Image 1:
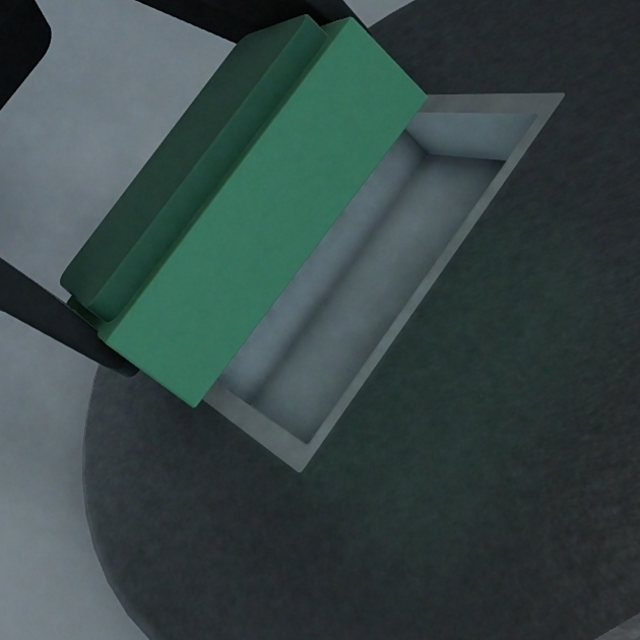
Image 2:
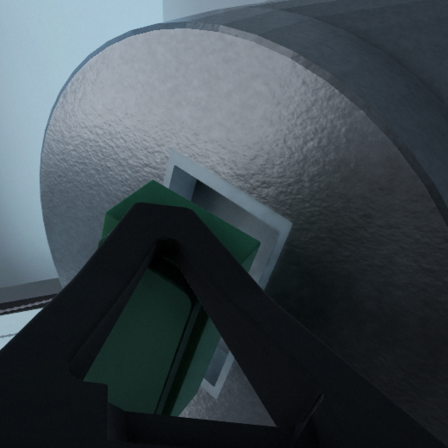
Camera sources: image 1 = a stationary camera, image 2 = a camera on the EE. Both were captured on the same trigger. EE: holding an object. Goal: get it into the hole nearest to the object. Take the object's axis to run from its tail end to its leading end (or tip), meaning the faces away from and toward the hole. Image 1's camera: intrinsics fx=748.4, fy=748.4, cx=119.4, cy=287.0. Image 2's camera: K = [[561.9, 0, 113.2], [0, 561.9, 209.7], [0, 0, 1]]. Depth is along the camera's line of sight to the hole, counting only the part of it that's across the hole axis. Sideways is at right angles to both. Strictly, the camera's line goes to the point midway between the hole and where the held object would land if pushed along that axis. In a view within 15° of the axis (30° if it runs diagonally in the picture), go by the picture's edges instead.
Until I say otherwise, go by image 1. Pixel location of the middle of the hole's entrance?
(354, 257)
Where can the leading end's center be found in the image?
(269, 241)
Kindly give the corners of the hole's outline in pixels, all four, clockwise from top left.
(390, 111), (539, 114), (307, 445), (204, 374)
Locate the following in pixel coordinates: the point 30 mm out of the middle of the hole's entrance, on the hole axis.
(250, 159)
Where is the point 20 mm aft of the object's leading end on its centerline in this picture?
(189, 172)
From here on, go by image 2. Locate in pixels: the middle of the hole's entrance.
(195, 283)
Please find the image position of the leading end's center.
(176, 295)
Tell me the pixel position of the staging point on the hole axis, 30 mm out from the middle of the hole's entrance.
(128, 331)
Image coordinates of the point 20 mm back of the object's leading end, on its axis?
(134, 337)
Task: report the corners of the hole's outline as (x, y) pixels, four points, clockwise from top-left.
(174, 164), (279, 231), (214, 387), (136, 320)
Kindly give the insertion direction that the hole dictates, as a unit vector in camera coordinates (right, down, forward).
[0.71, -0.36, 0.61]
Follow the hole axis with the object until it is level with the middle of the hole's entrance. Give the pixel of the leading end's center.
(209, 272)
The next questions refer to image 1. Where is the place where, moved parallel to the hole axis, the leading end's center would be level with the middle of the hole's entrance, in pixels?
(320, 286)
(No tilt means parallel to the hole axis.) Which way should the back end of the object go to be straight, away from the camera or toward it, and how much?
Toward the camera, 7 degrees.
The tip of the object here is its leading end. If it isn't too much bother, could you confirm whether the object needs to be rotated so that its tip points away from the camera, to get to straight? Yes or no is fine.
Yes
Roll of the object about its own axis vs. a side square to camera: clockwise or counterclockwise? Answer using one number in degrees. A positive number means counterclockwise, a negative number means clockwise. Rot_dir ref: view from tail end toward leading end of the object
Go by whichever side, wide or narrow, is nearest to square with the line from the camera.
12
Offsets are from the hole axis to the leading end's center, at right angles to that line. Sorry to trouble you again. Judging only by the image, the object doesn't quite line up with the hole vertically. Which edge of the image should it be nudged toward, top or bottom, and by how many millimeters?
Top, 8 mm
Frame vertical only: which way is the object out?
Toward the bottom
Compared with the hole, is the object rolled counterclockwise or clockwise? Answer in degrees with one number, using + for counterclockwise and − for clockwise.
-1
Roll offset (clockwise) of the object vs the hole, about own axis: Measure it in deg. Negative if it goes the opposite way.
1
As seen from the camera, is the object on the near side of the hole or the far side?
far
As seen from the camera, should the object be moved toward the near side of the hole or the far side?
near
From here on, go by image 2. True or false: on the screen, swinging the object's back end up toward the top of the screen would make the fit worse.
False
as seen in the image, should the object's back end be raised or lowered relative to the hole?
it should be raised.
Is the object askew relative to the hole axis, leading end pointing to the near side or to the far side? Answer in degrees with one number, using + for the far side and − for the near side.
2
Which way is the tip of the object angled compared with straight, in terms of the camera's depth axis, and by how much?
Away from the camera, 2°
